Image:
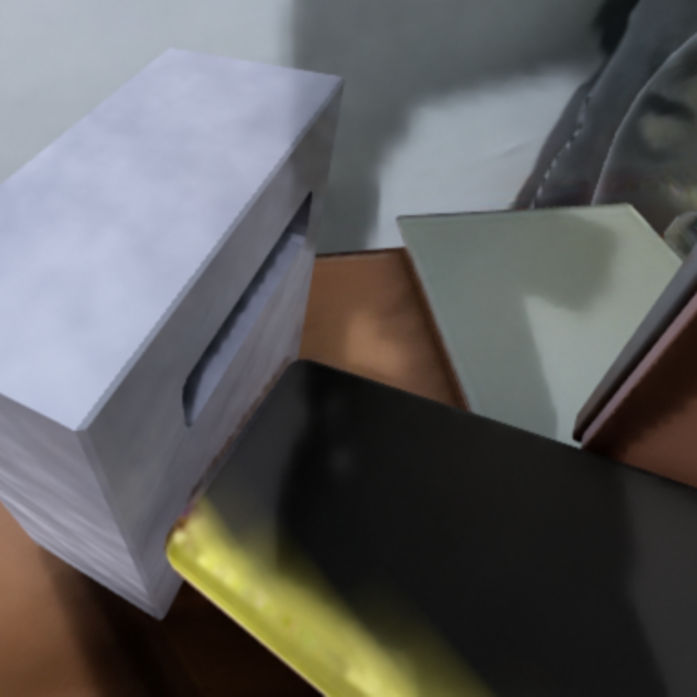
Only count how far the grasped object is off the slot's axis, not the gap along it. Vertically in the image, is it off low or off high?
Low
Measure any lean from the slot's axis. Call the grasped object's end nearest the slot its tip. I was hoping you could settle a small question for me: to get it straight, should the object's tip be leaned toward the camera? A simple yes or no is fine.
Yes
